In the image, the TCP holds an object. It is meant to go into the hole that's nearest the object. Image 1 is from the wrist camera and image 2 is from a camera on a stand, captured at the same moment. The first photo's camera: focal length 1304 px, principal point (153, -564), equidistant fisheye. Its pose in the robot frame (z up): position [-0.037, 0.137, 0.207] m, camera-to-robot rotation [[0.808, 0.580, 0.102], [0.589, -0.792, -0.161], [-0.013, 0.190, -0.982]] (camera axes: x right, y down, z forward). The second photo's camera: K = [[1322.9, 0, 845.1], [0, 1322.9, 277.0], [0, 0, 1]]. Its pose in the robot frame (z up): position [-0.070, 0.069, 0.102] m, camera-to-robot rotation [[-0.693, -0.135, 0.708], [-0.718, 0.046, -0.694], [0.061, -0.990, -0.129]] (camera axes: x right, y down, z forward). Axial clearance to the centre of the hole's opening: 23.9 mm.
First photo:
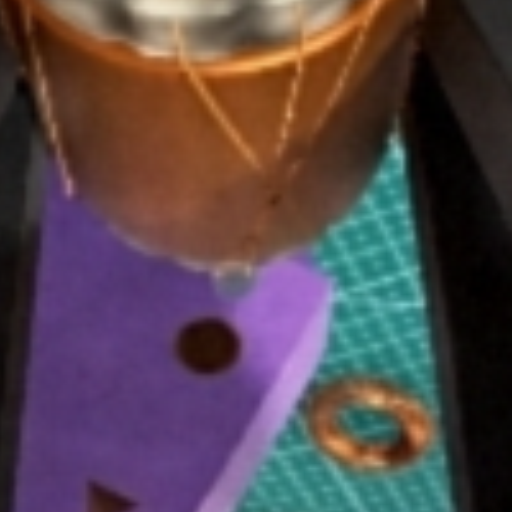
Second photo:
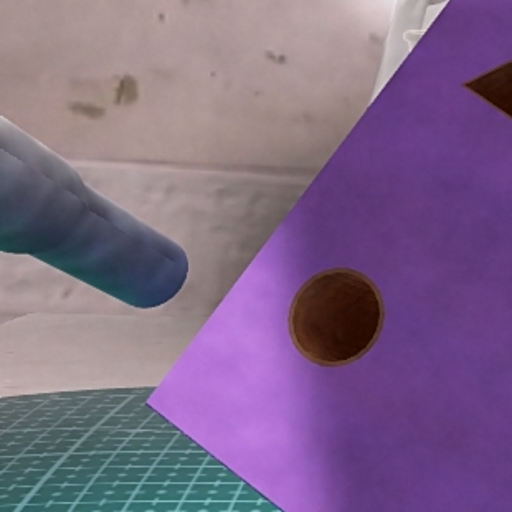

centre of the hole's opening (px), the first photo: (208, 346)
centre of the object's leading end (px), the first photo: (235, 279)
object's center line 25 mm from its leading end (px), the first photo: (231, 222)
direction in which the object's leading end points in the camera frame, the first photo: [0.07, 0.80, 0.59]
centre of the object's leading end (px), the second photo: (158, 276)
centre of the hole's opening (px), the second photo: (336, 316)
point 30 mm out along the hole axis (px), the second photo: (160, 259)
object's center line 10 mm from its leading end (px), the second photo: (87, 235)
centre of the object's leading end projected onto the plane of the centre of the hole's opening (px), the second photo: (297, 319)
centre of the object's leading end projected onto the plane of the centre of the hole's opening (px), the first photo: (236, 341)

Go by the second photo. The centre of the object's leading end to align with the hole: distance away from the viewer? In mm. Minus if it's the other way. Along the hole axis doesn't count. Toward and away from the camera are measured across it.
-3.9

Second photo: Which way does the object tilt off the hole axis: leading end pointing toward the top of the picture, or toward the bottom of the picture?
down

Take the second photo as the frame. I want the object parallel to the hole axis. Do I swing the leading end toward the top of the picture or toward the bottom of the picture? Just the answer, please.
up

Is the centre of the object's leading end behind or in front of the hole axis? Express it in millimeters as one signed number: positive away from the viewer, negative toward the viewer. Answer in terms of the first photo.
0.6

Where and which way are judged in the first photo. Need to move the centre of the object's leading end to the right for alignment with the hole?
no

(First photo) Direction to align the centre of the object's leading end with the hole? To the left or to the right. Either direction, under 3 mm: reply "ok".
left
